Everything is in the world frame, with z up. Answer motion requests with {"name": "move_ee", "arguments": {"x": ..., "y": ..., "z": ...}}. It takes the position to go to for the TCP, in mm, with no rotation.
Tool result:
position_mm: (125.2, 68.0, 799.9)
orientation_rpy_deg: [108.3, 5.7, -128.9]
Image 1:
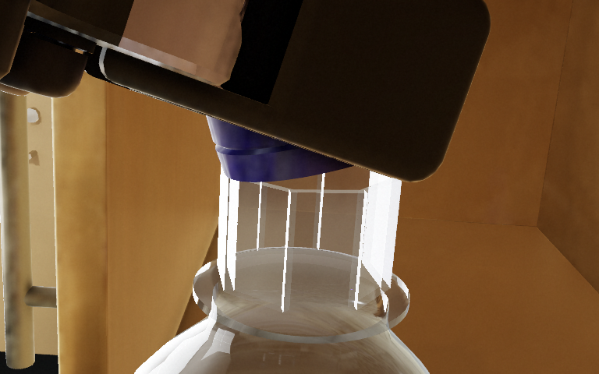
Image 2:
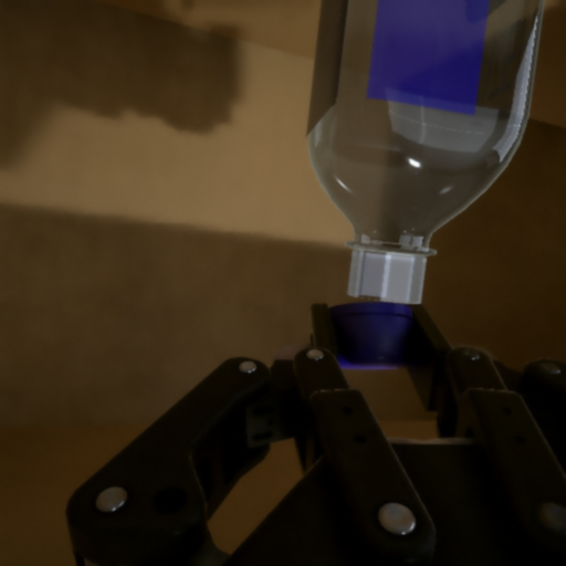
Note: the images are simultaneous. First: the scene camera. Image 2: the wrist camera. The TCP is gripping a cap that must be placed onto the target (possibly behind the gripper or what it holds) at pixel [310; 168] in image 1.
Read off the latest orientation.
[108.3, 5.7, -128.9]
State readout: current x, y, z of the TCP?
(125.2, 68.0, 799.9)
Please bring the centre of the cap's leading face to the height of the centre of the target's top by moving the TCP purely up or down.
{"name": "move_ee", "arguments": {"x": 125.2, "y": 68.0, "z": 794.9}}
